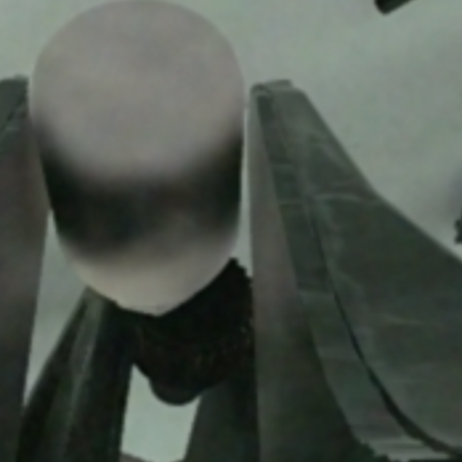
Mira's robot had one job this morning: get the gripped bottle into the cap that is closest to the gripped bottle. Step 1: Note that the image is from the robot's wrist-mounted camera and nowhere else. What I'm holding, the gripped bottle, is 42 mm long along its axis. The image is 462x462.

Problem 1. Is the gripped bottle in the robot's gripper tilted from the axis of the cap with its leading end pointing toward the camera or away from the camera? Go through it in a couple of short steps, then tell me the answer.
If it were straight, the gripped bottle would be seen about 31° from end-on
It's seen about 25° from end-on
Its tail end leans 31 - 25 = 6° toward the camera, so its leading end points away from the camera
So: away
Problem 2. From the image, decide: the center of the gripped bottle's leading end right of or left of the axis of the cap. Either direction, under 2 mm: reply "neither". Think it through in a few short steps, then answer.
Leading end at [152, 268], cap at [192, 294]
Gap along the axis ≈ 3.7 mm
Pushed straight in, it lands at [150, 284]
Its miss has a component of 43.7 px left
Scale that way ≈ 8.39 px/mm
Offset = 43.7 / 8.39 = 5.2 mm
So: left
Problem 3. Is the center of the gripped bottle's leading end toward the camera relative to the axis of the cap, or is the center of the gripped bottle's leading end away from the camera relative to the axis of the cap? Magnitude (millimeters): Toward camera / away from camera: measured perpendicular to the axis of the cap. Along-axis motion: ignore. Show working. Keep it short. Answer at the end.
Leading end at [152, 268], cap at [192, 294]
Gap along the axis ≈ 3.7 mm
Pushed straight in, it lands at [150, 284]
Its miss has a component of 3.0 px away from the camera
Scale that way ≈ 7.3 px/mm
Offset = 3.0 / 7.3 = 0.4 mm
So: away, 0.4 mm
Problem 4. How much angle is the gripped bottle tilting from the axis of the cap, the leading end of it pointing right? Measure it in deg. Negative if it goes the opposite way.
5
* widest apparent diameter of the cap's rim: 112 px
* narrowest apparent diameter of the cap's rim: 97 px
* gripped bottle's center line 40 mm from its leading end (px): [137, 86]
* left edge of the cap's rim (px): [136, 285]
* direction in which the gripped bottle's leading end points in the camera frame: [-0.02, 0.50, 0.87]
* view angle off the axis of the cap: 30 deg
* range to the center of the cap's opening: 16.4 cm
